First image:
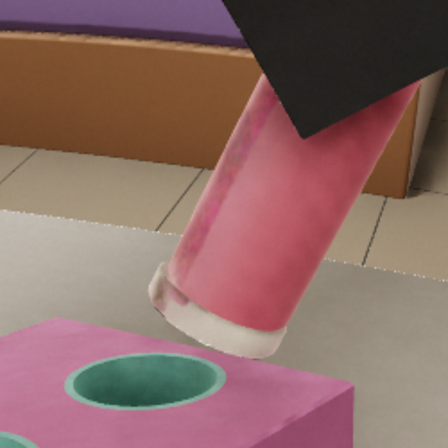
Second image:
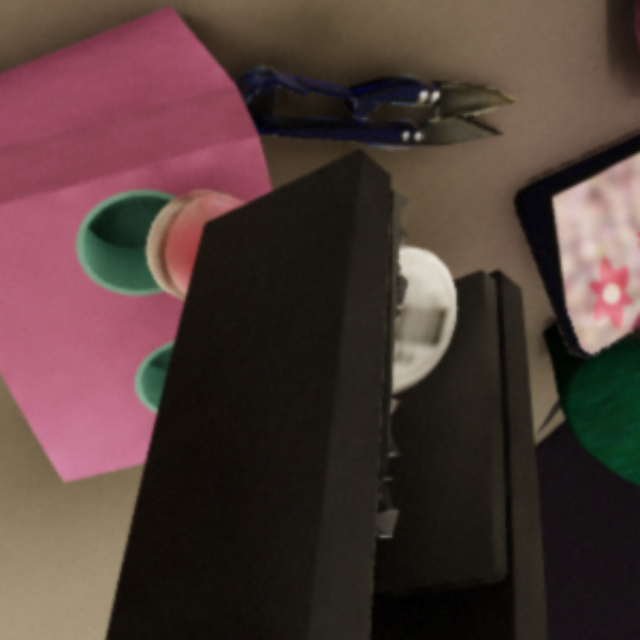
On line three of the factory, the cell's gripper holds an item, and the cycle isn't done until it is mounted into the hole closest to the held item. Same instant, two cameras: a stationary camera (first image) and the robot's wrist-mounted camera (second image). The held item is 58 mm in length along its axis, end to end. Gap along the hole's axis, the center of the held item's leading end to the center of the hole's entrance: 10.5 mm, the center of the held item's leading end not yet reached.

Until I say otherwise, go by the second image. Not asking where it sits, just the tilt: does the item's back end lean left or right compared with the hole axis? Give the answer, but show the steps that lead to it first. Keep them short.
Leading end at (197, 244)
50 mm back along its center line: (367, 311)
If it were straight, that would be at (253, 436)
The difference has a component of 138.2 px right
At about 7.24 px/mm, that's 138.2 / 7.24 = 19.1 mm
Its back end leans asin(19.1 / 50) = 22° that way, so its leading end points left
Answer: Right
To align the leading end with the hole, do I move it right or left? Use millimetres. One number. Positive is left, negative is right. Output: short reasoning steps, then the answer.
Leading end at (197, 244), hole at (141, 244)
Gap along the axis ≈ 10.5 mm
Pushed straight in, it lands at (189, 215)
Its miss has a component of 53.8 px right
Scale that way ≈ 5.07 px/mm
Offset = 53.8 / 5.07 = 10.6 mm
Answer: 10.6
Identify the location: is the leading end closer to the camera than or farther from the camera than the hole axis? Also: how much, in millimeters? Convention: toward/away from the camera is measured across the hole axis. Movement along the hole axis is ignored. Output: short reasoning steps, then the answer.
The second image: leading end at (197, 244), hole at (141, 244)
The first image: leading end at (211, 320), hole at (144, 379)
Let g be the gap along the axis, d the offset away from the second image's camera, and s the offset to the right in the second image
s ≈ 10.6 mm
In the second image it looks 1.4 mm out along the axis: 0.55 g + 0.83 d - 0.05 s = 1.4
In the first image it looks 8.0 mm out along the axis: 0.94 g - 0.23 d - 0.27 s = 8.0
Solving: g = 10.4 mm, d = -4.6 mm
Answer: Closer, 4.6 mm
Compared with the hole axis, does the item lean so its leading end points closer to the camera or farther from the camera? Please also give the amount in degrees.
Farther, 16 deg
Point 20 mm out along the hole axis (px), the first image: (137, 254)
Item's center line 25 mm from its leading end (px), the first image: (287, 171)
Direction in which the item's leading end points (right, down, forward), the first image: [-0.45, 0.80, 0.39]
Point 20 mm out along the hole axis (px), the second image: (151, 305)
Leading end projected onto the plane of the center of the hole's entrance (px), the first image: (213, 385)
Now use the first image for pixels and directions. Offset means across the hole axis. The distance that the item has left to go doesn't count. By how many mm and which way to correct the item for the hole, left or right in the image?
10.6 mm left
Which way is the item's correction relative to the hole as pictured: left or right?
Left
